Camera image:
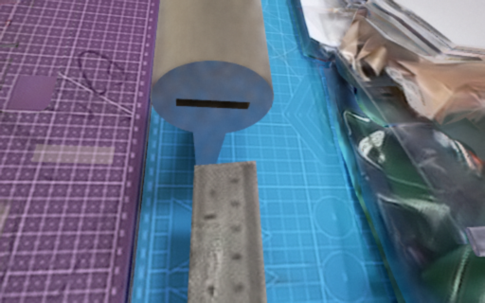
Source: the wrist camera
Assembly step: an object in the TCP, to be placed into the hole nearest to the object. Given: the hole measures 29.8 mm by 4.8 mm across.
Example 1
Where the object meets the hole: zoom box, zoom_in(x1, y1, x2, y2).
zoom_in(70, 3, 370, 303)
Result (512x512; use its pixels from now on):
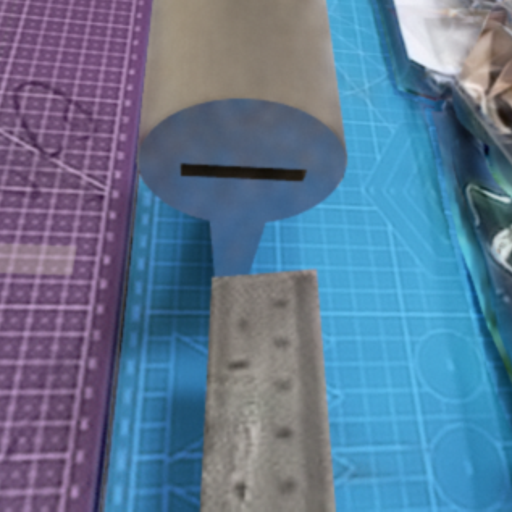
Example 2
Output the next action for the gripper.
Swing the object's tail end 5 deg further from the camera, pivoting on its leading end. Twist it 14 deg clockwise, as seen from its tail end. Move the object 4.2 mm to the left and 14.7 mm nearer to the camera. Then slide it straight in.
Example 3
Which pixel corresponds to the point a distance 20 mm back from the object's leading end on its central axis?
[265, 350]
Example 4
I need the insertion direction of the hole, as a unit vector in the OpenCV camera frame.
[-0.06, -0.89, 0.45]
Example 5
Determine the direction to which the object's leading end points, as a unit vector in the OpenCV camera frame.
[-0.04, -0.85, 0.53]
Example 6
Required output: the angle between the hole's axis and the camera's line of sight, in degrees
54
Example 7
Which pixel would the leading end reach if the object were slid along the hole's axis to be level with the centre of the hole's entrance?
[261, 205]
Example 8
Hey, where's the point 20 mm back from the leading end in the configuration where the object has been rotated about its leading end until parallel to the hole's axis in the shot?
[267, 353]
